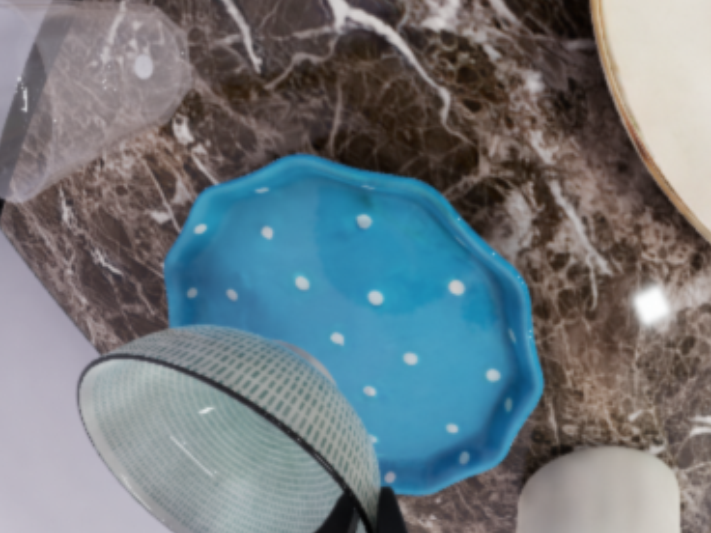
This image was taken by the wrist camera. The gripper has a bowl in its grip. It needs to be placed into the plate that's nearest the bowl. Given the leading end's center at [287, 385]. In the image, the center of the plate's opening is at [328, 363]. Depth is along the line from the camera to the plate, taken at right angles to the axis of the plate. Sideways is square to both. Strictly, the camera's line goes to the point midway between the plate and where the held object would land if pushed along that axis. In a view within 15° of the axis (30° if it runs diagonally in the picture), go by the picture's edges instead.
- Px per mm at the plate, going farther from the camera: 1.5
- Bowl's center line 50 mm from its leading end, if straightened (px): [221, 476]
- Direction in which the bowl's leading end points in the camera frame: [0.42, -0.52, 0.74]
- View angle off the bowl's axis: 50°

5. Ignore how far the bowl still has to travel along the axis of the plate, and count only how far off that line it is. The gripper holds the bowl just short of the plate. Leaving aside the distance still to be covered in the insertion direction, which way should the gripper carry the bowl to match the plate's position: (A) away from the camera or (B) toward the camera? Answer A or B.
A
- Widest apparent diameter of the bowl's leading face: 116 px
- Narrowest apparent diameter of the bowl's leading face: 75 px

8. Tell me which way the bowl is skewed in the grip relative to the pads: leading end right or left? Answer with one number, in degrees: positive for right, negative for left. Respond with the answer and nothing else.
13
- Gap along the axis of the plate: 40.1 mm
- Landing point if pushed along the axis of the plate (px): [325, 331]
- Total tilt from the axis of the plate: 1°
